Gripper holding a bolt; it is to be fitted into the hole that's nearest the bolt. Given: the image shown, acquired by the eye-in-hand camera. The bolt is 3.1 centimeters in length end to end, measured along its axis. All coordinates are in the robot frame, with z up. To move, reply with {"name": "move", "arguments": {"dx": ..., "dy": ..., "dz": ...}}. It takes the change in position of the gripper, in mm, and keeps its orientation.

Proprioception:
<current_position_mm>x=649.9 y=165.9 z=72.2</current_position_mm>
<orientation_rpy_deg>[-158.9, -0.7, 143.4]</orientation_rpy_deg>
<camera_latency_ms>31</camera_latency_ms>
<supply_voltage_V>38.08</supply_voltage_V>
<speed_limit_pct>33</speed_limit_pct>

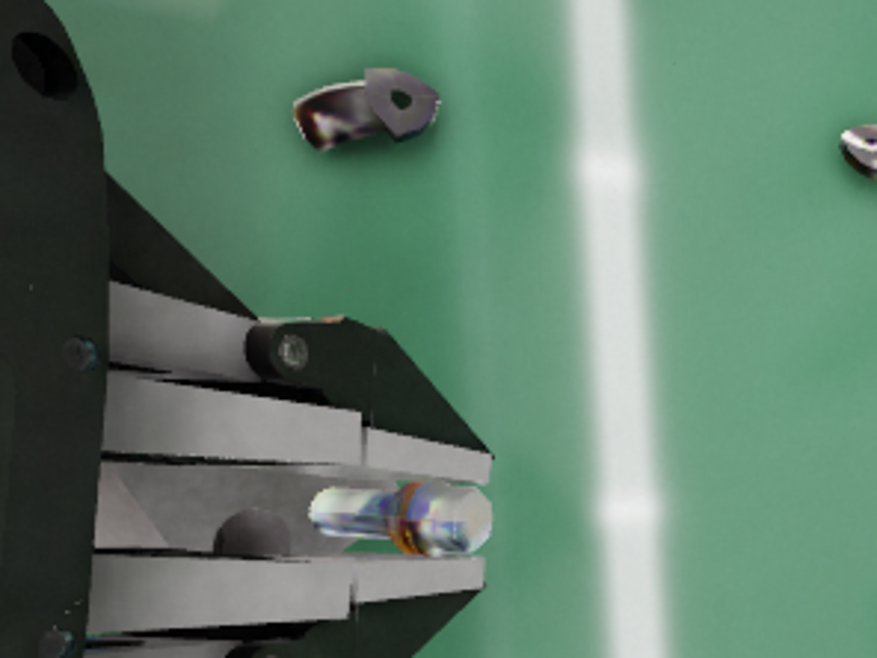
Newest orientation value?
[-158.9, -0.7, 143.4]
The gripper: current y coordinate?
165.9
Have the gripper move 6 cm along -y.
{"name": "move", "arguments": {"dx": 0.0, "dy": -60.0, "dz": 0.0}}
